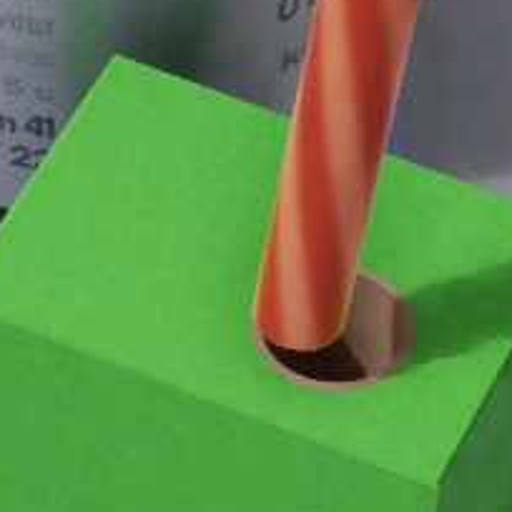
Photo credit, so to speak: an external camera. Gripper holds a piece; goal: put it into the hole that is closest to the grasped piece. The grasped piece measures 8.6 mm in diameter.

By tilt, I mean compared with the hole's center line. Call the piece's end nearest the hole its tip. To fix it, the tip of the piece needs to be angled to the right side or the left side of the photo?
It needs to be angled to the right side.
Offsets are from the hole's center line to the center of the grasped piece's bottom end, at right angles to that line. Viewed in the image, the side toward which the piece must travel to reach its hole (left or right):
Right
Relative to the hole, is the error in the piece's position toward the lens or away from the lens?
Toward the lens
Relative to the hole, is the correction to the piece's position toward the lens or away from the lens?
Away from the lens
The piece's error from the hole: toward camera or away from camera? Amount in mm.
Toward camera, 4.9 mm.
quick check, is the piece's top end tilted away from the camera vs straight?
yes
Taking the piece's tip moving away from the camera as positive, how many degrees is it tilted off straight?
-8°
